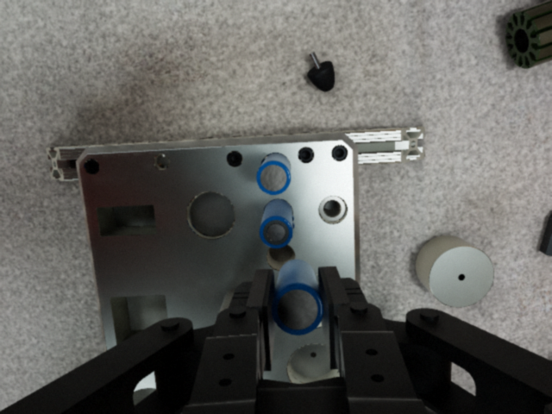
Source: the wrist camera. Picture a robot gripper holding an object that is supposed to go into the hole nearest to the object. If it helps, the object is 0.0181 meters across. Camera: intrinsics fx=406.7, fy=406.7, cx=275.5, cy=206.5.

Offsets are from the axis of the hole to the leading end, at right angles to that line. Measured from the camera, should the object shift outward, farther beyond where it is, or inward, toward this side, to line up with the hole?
Outward
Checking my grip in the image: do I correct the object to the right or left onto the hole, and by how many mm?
Left, 8.9 mm
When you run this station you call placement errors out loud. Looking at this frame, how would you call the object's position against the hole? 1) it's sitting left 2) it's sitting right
2
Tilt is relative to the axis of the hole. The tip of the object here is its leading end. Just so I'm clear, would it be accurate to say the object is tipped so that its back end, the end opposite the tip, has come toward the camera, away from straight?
Yes
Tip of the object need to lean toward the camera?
Yes
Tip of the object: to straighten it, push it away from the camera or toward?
Toward
